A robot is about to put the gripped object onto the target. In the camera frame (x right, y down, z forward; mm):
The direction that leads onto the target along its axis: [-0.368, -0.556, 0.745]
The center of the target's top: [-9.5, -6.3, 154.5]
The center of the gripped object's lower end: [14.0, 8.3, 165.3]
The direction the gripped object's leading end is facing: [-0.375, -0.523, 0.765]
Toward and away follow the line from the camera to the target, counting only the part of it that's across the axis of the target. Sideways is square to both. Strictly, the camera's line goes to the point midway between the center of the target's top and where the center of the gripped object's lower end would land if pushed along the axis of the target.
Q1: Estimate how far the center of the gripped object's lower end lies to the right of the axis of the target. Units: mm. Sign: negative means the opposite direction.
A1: 11.2
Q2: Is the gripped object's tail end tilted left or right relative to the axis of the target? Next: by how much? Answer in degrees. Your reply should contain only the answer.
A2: Right, 1.4 deg
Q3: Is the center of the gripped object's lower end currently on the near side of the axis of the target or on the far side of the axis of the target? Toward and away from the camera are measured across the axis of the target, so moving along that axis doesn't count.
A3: Far side
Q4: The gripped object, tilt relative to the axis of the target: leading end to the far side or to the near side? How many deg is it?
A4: Far side, 1.7 deg
